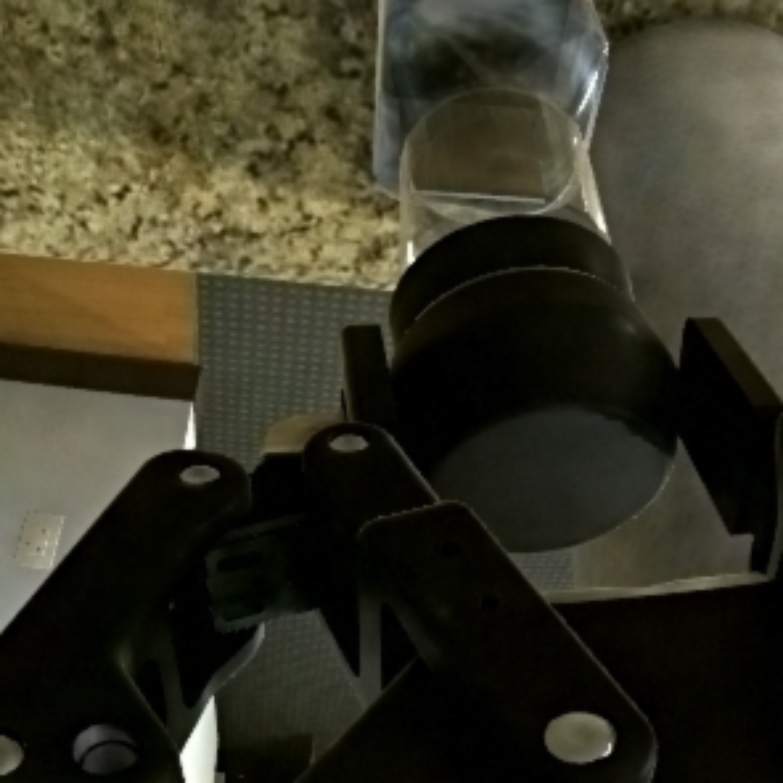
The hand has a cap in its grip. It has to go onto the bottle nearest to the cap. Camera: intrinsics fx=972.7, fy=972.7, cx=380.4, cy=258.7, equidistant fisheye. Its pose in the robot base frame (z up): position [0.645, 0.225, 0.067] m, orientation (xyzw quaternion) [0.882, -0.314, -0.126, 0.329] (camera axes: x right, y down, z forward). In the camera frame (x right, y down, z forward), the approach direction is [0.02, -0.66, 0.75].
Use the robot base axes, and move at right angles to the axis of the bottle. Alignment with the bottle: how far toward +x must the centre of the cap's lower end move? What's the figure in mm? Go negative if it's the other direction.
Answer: -1
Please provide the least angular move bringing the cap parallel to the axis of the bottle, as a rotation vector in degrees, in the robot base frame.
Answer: [-1, -4, 0]
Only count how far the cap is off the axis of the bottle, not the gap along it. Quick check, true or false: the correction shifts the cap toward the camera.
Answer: False
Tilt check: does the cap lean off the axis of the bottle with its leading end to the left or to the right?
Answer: left
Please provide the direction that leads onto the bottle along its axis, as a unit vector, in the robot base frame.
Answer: [0.00, 0.00, -1.00]
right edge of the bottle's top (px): (613, 268)
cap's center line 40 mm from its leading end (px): (544, 475)
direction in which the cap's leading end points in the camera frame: [-0.04, -0.63, 0.77]
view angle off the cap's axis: 44°
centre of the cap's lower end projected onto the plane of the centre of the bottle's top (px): (506, 273)
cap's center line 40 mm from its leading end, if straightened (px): (529, 480)
